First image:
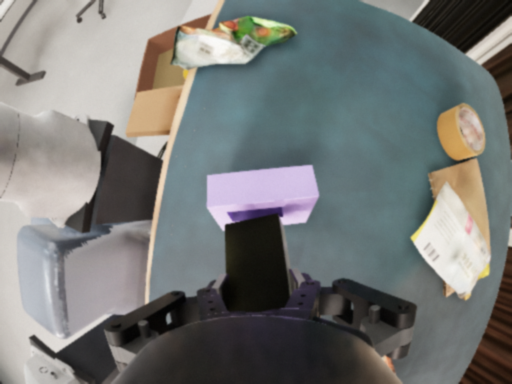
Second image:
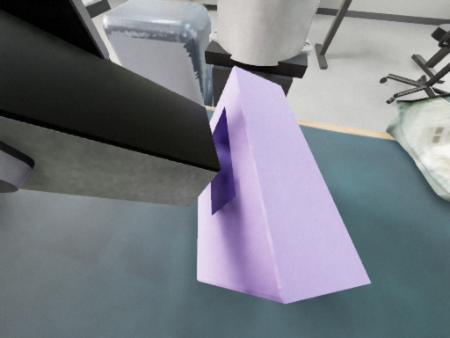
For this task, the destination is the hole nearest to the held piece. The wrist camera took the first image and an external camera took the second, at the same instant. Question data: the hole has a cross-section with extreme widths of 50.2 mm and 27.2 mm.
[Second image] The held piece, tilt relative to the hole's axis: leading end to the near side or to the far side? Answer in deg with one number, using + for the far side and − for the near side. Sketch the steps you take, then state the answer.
If it were straight, the held piece would be seen about 79° from end-on
It's seen about 71° from end-on
Its back end leans 79 - 71 = 8° to the near side, so its leading end points to the far side
Answer: 8
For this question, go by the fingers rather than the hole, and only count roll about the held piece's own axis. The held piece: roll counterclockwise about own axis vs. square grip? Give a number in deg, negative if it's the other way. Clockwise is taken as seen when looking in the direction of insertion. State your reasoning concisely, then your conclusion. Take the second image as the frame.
Across its leading end, its midline runs from [189, 168] to [211, 131]
Square in the fingers, that would run from [189, 163] to [212, 135]
So it's rolled about 14° counterclockwise
Answer: 14
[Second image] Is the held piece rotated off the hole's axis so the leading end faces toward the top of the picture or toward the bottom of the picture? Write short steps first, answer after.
Leading end at [199, 151]
50 mm back along its center line: [58, 105]
If it were straight, that would be at [66, 126]
The difference has a component of 18.0 px toward the top of the picture
At about 2.93 px/mm, that's 18.0 / 2.93 = 6.1 mm
Its back end leans asin(6.1 / 50) = 7° that way, so its leading end points toward the bottom of the picture
Answer: Down
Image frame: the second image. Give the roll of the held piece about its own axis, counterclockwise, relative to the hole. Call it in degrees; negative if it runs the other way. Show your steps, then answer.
Across its leading end, its midline runs from [189, 168] to [211, 131]
Matched to the hole, that would run from [189, 163] to [212, 135]
So it's rolled about 14° counterclockwise
Answer: 14
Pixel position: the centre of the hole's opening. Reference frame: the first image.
[256, 214]
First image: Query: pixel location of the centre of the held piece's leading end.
[255, 225]
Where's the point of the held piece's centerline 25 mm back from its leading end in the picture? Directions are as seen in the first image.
[257, 251]
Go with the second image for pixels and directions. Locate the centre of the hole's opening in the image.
[218, 159]
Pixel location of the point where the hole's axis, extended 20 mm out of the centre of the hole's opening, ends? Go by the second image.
[177, 151]
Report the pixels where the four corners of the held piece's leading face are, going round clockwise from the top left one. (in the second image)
[205, 107], [221, 170], [192, 207], [188, 141]
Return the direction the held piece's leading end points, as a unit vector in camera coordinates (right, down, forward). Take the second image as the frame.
[0.83, 0.24, 0.50]
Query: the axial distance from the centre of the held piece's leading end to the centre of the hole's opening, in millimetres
9.9
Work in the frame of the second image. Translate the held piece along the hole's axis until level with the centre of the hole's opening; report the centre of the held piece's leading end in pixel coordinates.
[218, 154]
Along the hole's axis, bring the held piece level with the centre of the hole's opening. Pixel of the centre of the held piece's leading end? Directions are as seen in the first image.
[254, 214]
